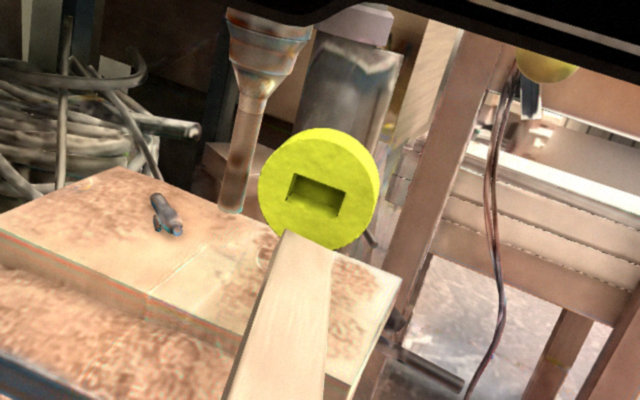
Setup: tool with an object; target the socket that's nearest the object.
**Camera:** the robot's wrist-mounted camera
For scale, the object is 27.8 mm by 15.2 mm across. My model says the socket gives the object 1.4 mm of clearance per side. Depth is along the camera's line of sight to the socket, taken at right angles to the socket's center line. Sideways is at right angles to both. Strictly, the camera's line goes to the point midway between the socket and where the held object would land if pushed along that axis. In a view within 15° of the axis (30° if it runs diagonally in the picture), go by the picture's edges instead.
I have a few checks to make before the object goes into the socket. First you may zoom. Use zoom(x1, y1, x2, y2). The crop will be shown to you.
zoom(170, 150, 420, 400)
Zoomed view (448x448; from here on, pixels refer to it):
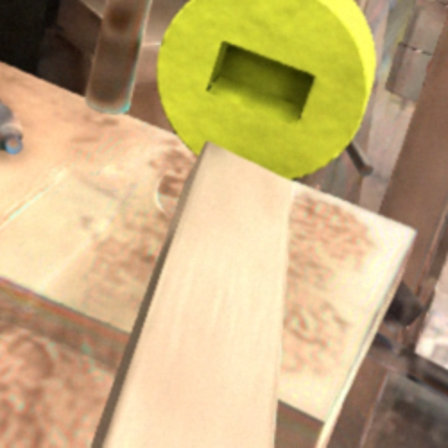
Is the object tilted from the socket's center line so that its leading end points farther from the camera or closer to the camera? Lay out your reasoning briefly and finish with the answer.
If it were straight, the object would be seen about 27° from end-on
It's seen about 21° from end-on
Its tail end leans 27 - 21 = 6° closer to the camera, so its leading end points farther from the camera
Answer: Farther
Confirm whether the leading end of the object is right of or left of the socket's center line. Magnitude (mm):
Right, 9.3 mm
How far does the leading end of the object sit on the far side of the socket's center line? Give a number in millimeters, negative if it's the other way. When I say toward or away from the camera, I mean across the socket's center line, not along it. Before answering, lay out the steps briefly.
Leading end at (239, 183), socket at (259, 83)
Gap along the axis ≈ 34.3 mm
Pushed straight in, it lands at (262, 139)
Its miss has a component of 46.9 px farther from the camera
Scale that way ≈ 2.96 px/mm
Offset = 46.9 / 2.96 = 15.8 mm
Answer: 15.8
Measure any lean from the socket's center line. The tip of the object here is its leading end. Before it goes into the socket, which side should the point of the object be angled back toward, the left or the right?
It should be angled back toward the right.
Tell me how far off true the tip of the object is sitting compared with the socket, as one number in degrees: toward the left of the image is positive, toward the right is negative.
5°
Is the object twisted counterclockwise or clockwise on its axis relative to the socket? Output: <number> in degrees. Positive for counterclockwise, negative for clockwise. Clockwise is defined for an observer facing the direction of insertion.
-7
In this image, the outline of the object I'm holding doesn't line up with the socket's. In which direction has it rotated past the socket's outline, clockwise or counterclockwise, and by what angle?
Clockwise, 7°.
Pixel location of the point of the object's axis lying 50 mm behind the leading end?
(222, 258)
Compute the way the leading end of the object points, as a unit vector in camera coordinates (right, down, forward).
[0.05, -0.27, 0.96]
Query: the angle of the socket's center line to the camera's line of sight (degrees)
22°
